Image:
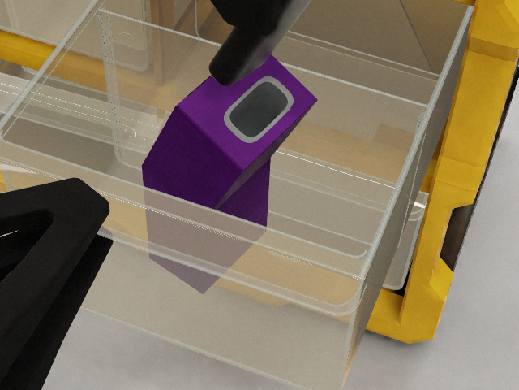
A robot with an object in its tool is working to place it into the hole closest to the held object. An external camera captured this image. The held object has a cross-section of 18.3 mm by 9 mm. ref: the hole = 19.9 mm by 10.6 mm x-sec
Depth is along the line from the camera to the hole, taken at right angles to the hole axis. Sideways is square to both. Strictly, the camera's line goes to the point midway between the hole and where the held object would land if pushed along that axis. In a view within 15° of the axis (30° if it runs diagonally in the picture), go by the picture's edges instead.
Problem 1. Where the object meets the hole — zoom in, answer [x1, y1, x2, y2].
[80, 0, 340, 260]
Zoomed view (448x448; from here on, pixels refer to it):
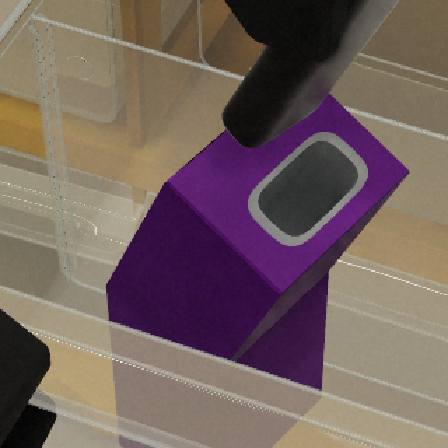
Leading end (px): (269, 111)
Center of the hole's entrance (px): (308, 187)
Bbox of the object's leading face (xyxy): [219, 71, 317, 152]
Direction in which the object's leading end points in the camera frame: [-0.35, 0.36, 0.87]
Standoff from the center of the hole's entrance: 14.4 mm
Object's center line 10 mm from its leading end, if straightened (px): (288, 80)
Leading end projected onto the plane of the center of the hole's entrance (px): (243, 152)
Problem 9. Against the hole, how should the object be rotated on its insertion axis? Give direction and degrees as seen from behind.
Anticlockwise 7°
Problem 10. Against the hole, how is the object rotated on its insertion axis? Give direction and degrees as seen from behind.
Clockwise 7°
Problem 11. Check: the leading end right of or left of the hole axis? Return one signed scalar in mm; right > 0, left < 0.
-12.5
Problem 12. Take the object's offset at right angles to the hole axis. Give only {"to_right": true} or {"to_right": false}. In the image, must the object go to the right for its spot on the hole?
{"to_right": true}
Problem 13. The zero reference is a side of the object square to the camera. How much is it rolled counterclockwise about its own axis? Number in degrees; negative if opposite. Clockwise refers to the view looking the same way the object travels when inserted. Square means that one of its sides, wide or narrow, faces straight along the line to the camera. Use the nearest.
-19
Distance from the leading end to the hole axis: 12.6 mm
